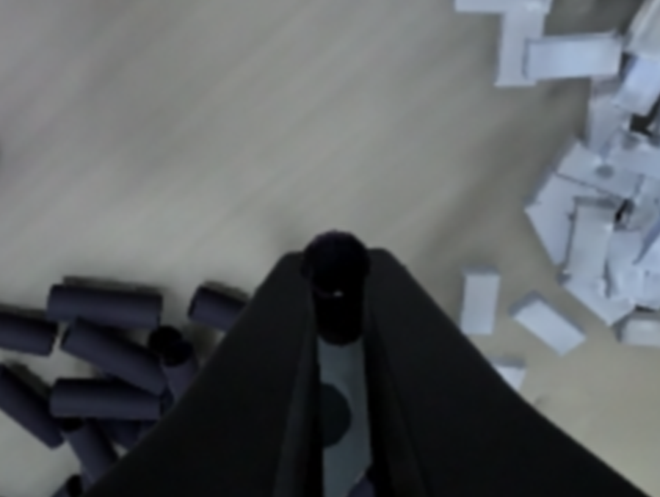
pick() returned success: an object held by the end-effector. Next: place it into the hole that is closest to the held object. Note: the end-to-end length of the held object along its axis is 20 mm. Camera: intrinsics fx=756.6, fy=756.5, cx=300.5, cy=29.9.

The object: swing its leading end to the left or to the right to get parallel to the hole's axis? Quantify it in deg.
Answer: 1 degree left
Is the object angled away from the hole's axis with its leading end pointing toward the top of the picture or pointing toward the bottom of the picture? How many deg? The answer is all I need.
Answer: 1 degree down
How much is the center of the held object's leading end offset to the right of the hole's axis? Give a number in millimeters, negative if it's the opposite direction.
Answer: 2.9
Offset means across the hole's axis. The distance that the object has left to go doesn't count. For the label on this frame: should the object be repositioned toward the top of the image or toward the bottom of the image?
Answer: Bottom
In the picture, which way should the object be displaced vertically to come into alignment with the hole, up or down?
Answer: Down
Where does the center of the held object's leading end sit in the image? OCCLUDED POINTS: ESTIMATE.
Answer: (339, 316)
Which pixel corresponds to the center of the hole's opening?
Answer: (316, 408)
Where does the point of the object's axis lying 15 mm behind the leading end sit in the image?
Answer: (337, 280)
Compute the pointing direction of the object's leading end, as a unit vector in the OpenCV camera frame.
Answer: [0.06, 0.55, 0.83]
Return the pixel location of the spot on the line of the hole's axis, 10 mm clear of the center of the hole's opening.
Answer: (314, 397)
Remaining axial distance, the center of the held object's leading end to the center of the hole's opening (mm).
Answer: Can't tell exactly from nearly end-on: probably 6 to 17 mm. A side view would help.
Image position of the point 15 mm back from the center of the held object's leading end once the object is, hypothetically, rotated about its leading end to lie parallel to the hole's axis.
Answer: (339, 283)
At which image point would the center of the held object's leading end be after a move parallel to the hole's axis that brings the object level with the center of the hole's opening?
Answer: (339, 331)
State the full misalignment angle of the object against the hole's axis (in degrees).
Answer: 1
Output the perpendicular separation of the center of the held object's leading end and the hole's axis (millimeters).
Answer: 9.0
